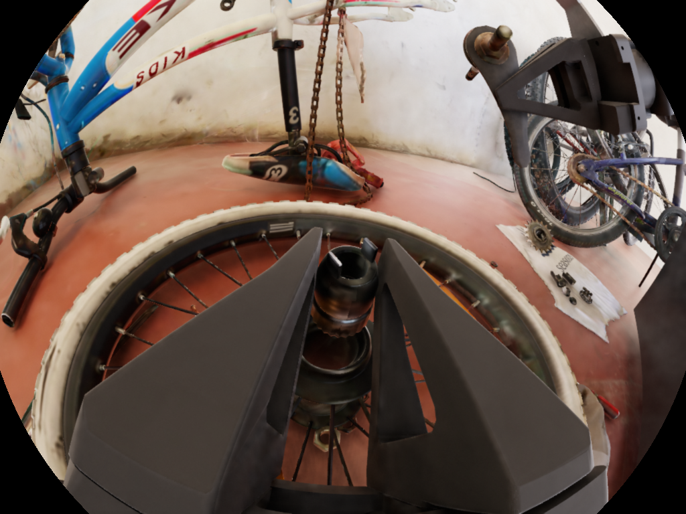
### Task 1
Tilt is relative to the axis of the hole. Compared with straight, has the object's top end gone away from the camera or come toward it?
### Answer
Toward

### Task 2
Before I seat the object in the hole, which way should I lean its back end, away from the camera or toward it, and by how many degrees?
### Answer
Away from the camera, by 10 degrees.

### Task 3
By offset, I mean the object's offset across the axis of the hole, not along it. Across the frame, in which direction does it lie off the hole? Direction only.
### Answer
right

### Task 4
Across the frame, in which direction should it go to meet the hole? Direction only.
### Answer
left
